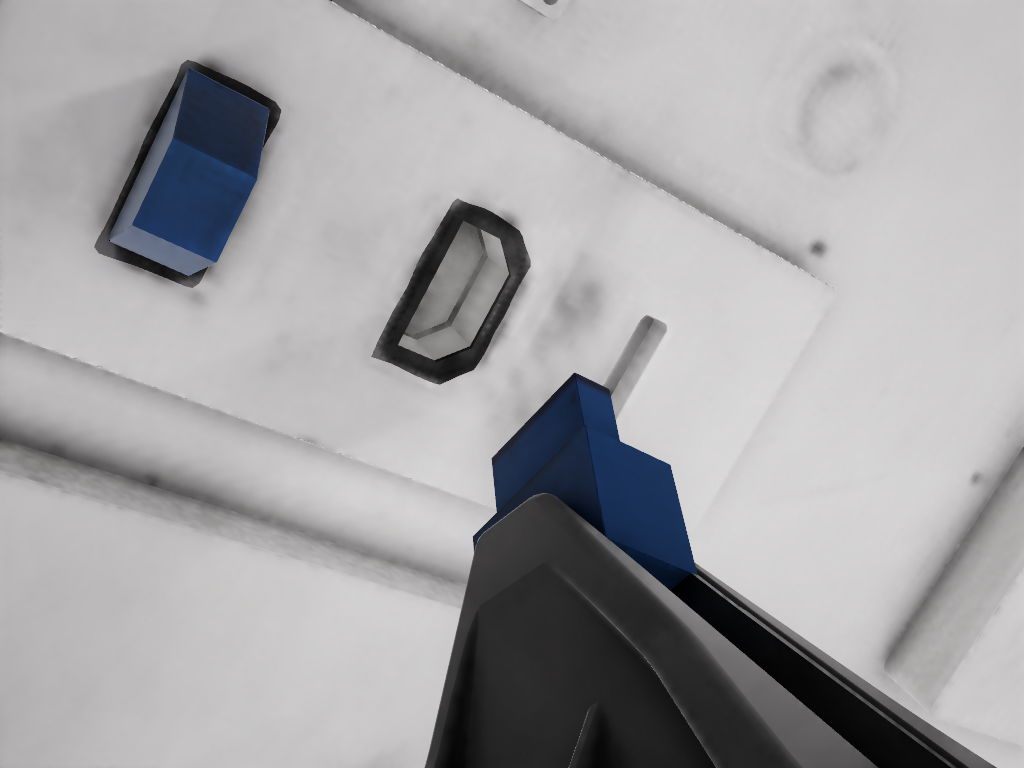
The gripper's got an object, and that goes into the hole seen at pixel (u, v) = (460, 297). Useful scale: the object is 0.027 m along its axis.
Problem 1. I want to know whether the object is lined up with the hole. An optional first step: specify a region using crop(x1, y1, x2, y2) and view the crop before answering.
crop(320, 120, 780, 580)
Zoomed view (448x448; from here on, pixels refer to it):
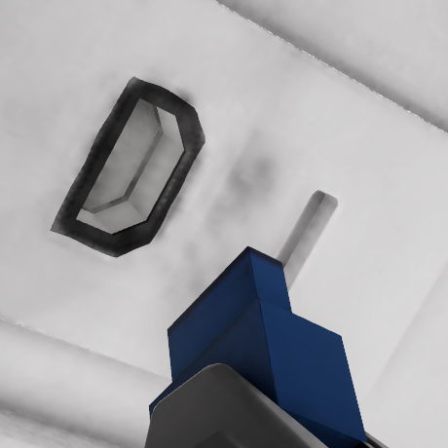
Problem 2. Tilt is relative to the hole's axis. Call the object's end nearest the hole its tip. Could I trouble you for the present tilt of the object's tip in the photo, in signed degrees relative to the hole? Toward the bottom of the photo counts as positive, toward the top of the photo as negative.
-19°
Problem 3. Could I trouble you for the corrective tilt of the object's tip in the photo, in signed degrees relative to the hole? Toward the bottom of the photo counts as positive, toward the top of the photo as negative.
+19°
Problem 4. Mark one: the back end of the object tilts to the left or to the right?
left
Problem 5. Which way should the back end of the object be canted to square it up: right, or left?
It should be canted right.
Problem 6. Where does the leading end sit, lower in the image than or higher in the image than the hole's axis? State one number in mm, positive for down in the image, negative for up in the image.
10
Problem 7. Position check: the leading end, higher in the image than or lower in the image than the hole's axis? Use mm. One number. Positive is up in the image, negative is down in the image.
-10
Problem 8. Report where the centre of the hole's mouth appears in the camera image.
[137, 172]
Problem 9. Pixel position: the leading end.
[232, 301]
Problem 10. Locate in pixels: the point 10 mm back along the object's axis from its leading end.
[241, 362]
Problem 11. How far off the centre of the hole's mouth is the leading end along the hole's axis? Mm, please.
21 mm
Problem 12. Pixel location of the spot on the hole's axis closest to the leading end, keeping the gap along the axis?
[197, 229]
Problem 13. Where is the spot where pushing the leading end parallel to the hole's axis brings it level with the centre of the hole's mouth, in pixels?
[170, 238]
